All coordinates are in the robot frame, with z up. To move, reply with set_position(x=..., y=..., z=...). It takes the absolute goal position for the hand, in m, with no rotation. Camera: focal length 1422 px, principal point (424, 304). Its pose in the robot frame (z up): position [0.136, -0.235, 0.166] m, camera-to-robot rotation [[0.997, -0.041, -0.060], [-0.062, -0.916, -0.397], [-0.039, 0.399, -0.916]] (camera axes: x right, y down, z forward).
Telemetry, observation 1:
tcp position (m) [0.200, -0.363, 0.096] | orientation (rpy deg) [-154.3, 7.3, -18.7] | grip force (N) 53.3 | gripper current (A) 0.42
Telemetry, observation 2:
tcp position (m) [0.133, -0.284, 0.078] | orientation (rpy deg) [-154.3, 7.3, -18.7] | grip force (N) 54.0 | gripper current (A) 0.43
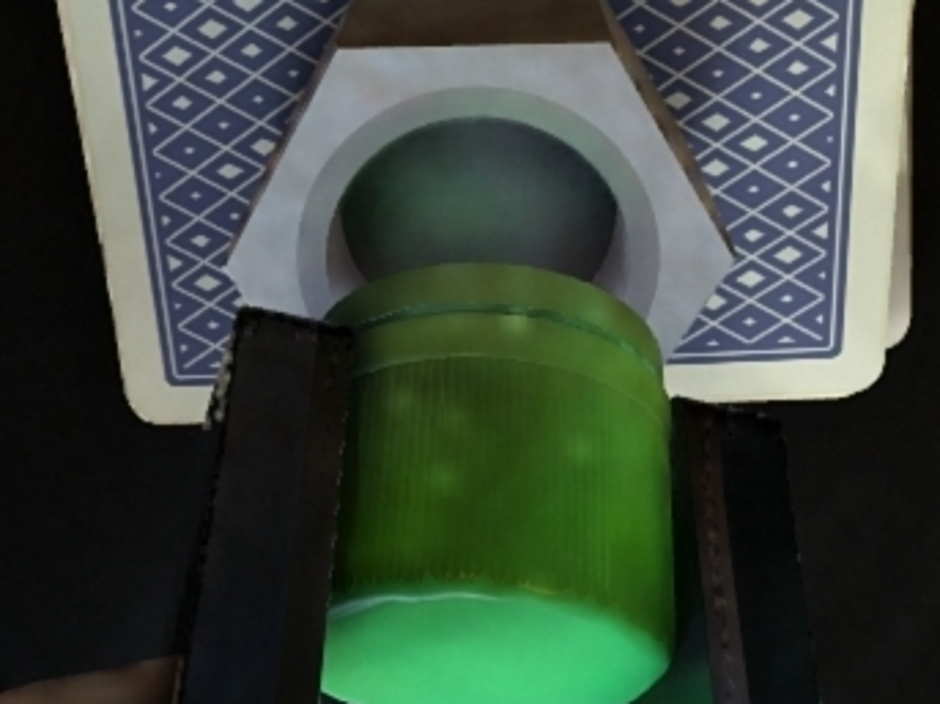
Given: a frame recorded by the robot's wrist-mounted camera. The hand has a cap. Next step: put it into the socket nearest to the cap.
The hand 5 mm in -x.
set_position(x=0.128, y=-0.284, z=0.078)
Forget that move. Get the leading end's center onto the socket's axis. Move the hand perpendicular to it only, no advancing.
set_position(x=0.132, y=-0.286, z=0.078)
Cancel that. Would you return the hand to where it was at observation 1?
set_position(x=0.200, y=-0.363, z=0.096)
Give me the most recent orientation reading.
[-154.3, 7.3, -18.7]
